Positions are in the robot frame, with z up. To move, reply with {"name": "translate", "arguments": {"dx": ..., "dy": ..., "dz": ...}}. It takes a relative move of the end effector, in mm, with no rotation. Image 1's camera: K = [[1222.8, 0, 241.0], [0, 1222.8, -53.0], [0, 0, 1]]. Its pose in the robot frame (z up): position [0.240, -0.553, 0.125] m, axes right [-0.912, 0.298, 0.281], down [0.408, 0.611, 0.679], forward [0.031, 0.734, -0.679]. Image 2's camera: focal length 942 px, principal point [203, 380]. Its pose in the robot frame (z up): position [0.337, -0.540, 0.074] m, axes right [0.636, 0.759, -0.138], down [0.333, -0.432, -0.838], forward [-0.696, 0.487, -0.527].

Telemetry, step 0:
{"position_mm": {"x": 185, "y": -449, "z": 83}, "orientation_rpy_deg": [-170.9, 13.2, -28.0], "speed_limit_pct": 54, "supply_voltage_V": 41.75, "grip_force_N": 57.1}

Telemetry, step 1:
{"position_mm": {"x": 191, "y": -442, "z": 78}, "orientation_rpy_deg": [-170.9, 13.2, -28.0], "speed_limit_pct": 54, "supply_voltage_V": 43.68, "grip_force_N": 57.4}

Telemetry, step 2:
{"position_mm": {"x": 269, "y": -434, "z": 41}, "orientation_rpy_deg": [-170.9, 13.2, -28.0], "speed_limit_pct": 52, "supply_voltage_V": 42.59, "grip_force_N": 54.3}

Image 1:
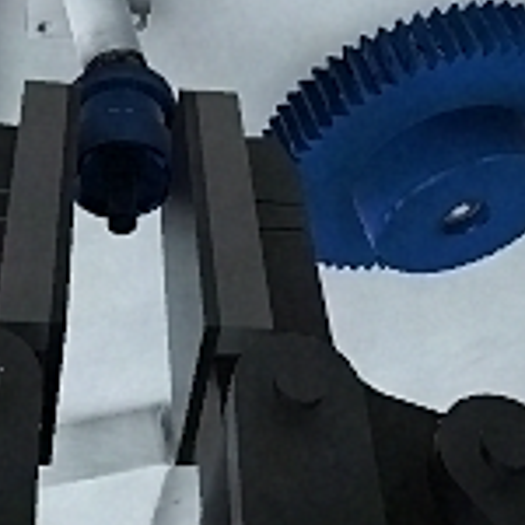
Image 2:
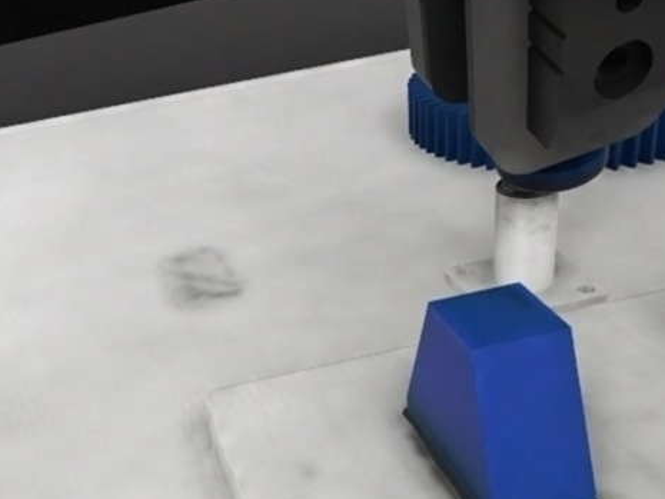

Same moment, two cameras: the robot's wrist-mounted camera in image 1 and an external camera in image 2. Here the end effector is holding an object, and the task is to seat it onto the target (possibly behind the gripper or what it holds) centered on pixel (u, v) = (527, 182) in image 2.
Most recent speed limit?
52%
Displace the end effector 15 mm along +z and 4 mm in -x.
{"name": "translate", "arguments": {"dx": -4, "dy": 0, "dz": 15}}
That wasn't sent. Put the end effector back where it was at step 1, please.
{"name": "translate", "arguments": {"dx": -78, "dy": -8, "dz": 37}}
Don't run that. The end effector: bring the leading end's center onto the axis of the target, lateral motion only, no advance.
{"name": "translate", "arguments": {"dx": -1, "dy": -3, "dz": 0}}
